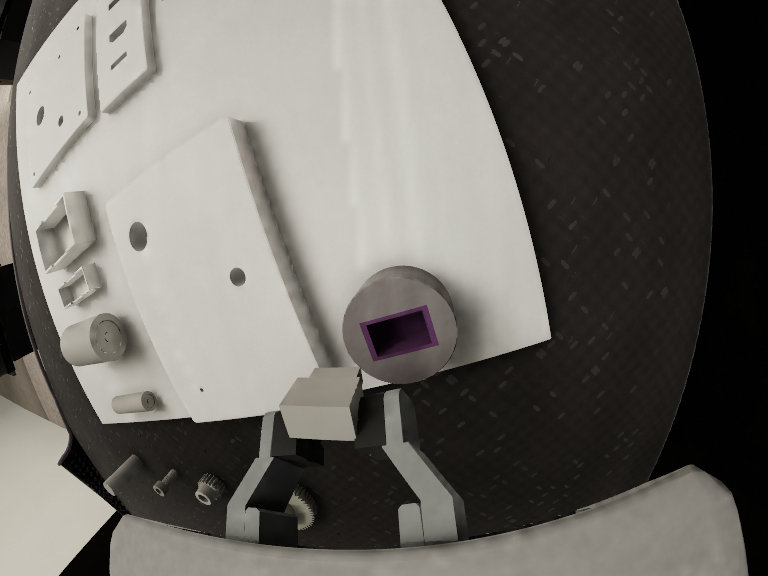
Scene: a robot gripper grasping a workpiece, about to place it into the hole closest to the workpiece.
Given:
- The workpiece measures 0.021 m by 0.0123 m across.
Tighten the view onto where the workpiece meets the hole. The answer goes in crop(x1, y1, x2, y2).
crop(240, 230, 450, 440)
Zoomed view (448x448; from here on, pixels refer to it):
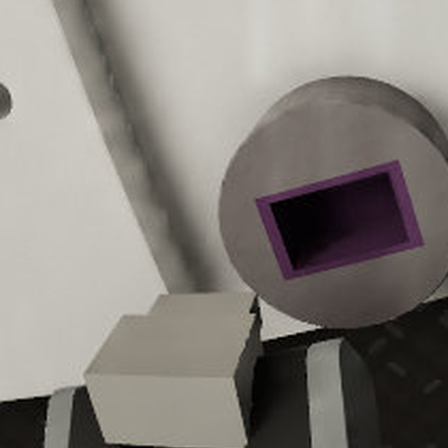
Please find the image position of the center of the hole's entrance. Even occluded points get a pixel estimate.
(339, 222)
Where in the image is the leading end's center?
(211, 314)
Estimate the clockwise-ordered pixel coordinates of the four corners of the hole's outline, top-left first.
(268, 203), (387, 171), (409, 241), (293, 270)
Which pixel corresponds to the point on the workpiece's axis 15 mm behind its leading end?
(186, 367)
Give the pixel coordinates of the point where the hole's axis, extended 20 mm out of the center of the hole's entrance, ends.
(329, 269)
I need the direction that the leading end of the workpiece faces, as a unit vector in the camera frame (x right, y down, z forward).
[0.13, -0.28, 0.95]
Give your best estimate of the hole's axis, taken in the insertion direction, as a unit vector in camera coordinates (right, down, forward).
[0.12, -0.25, 0.96]
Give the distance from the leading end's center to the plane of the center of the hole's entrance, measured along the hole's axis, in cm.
2.68
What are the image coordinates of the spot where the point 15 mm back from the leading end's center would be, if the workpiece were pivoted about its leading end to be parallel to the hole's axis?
(186, 365)
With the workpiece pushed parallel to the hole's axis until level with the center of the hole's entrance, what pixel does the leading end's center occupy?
(244, 247)
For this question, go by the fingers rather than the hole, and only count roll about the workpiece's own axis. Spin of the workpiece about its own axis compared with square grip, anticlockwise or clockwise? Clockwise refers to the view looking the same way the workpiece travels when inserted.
clockwise
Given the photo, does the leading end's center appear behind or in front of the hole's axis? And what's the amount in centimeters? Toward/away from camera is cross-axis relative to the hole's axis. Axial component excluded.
1.17 cm behind
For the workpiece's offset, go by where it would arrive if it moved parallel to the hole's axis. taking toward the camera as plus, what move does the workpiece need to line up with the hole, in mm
+11.7 mm
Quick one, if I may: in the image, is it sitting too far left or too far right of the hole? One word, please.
left
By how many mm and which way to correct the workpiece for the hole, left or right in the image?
15.5 mm right
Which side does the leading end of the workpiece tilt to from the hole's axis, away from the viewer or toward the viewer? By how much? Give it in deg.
1° toward
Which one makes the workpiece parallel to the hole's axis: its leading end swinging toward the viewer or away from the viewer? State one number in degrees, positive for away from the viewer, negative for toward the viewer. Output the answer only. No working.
1
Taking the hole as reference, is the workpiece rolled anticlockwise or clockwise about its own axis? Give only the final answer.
clockwise
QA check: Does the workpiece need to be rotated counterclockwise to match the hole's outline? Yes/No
Yes
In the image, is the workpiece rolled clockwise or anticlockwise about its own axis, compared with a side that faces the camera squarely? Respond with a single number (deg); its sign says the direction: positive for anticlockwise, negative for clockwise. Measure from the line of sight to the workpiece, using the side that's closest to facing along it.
31
